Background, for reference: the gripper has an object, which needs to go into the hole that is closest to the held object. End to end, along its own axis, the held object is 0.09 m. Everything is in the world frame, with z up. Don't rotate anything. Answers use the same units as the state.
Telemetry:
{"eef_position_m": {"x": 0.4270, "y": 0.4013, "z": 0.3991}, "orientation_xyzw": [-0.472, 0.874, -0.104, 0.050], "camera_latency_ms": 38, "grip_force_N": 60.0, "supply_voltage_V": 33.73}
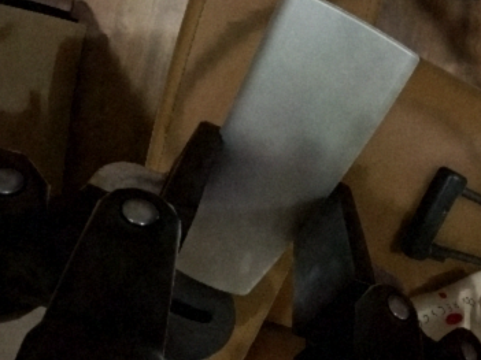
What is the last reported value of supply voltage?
33.73 V

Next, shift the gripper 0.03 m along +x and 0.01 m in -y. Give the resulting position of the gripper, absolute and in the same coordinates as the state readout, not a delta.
{"x": 0.4570, "y": 0.3913, "z": 0.3991}
